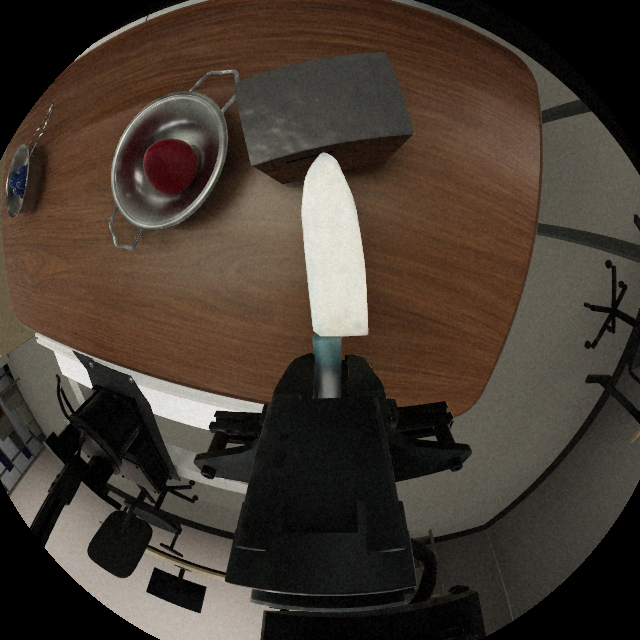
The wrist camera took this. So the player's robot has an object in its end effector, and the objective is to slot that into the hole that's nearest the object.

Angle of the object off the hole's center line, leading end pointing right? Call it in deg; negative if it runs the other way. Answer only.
9

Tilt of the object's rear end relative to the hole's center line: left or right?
left

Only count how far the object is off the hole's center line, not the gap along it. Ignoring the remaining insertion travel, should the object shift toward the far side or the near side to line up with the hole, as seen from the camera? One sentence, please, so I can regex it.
It should shift toward the far side.

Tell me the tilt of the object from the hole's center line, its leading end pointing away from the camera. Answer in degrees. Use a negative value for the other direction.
1

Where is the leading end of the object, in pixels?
(324, 152)

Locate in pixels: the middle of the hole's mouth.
(309, 156)

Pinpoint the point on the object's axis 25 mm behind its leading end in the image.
(328, 208)

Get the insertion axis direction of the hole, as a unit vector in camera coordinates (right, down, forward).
[-0.22, -0.90, -0.37]

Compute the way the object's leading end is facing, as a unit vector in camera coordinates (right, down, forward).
[-0.07, -0.92, -0.38]

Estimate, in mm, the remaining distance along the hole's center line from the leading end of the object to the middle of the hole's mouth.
2.2 mm

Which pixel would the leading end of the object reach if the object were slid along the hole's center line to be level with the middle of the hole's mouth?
(323, 148)

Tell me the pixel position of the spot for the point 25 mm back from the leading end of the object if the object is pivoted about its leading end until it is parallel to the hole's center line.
(337, 207)
